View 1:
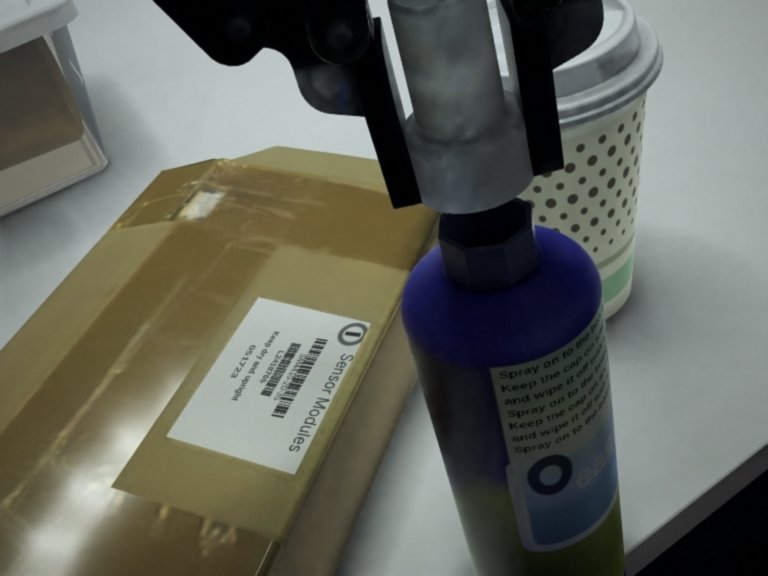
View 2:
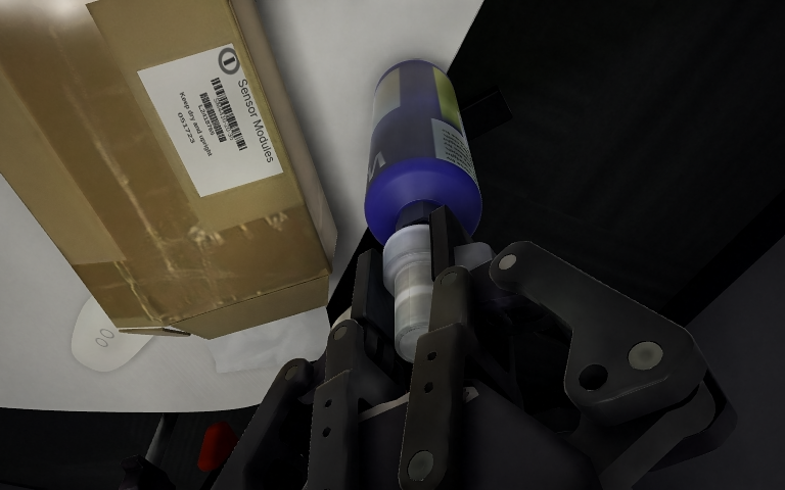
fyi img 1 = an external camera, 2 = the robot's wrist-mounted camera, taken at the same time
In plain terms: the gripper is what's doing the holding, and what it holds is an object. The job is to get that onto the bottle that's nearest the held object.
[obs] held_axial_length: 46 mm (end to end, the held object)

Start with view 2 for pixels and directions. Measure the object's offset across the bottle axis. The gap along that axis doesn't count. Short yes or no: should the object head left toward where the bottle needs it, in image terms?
No
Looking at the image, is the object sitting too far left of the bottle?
Yes
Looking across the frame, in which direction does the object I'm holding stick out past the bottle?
To the left.
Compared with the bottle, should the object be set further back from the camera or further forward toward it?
Further back
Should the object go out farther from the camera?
Yes
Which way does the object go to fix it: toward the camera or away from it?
Away from the camera, 2.2 mm.
